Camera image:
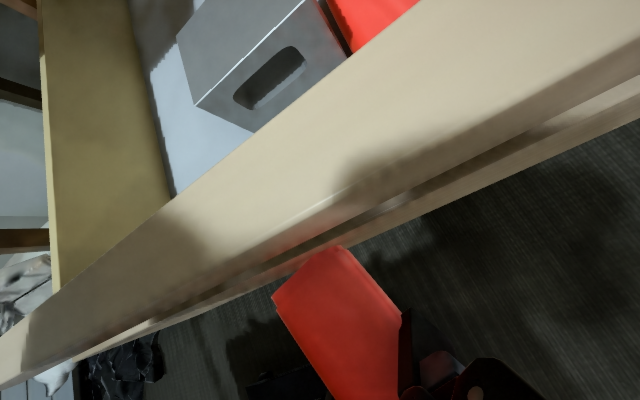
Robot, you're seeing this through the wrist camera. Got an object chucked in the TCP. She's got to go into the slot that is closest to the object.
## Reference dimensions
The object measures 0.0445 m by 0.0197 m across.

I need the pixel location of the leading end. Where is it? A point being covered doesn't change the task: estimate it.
[304, 268]
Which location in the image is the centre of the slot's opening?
[269, 81]
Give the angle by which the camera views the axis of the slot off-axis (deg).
46
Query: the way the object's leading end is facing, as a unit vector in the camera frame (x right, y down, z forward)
[-0.62, -0.69, 0.37]
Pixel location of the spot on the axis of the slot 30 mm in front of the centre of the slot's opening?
[286, 125]
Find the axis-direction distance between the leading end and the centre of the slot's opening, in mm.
102.4
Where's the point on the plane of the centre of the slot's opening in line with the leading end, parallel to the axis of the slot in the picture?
[249, 106]
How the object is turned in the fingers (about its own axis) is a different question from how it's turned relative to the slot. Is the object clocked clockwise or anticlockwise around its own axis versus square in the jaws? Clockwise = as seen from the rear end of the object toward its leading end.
clockwise
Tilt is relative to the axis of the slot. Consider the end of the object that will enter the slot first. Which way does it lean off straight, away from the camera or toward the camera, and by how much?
Away from the camera, 10°
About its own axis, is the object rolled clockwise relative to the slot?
yes
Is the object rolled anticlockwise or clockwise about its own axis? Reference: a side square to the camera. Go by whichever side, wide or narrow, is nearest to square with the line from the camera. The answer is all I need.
anticlockwise
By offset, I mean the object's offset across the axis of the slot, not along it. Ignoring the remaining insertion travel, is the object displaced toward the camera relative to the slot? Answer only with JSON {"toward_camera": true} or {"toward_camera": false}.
{"toward_camera": false}
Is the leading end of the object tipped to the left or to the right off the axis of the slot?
left
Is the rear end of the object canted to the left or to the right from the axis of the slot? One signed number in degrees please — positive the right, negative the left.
18
